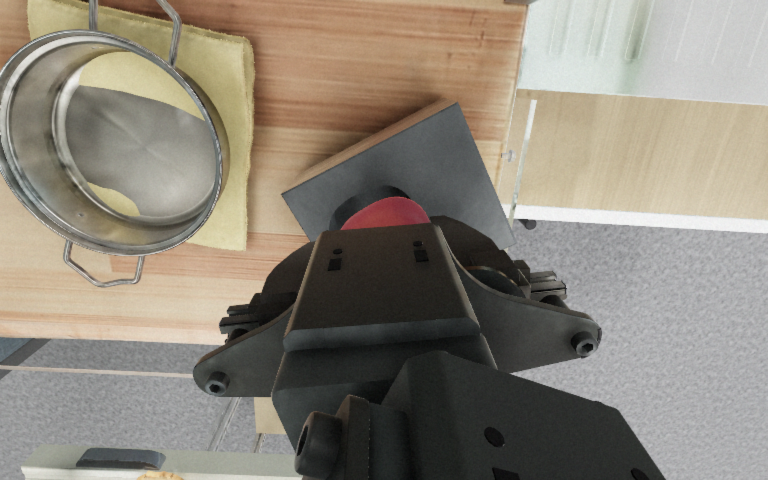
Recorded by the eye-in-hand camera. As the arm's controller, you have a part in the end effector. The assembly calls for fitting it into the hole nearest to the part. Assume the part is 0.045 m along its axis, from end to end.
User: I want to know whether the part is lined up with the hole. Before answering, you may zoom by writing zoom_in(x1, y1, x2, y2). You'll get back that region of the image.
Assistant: zoom_in(250, 150, 470, 370)
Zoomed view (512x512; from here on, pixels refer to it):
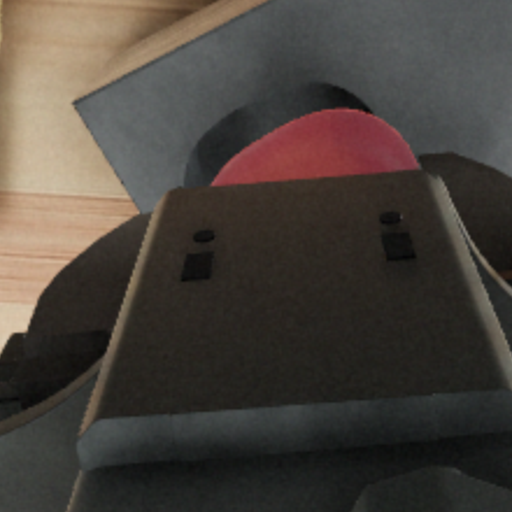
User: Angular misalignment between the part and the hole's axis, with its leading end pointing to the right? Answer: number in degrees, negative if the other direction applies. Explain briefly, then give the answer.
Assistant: Leading end at x=320, y=218
10 mm back along its center line: x=321, y=240
If it were straight, that would be at x=321, y=240
The difference has a component of 0.3 px to the right
At about 5.75 px/mm, that's 0.3 / 5.75 = 0.1 mm
Its tail end leans asin(0.1 / 10) = 1° that way, so its leading end points to the left
=> -1
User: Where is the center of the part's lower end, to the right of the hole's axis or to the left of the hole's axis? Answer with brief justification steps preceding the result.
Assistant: Leading end at x=320, y=218, hole at x=294, y=186
Gap along the axis ≈ 17.6 mm
Pushed straight in, it lands at x=318, y=185
Its miss has a component of 24.6 px to the right
Scale that way ≈ 4.97 px/mm
Offset = 24.6 / 4.97 = 4.9 mm
=> right
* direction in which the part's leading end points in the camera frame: [-0.01, -0.37, 0.93]
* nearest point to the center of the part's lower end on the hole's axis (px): x=293, y=219
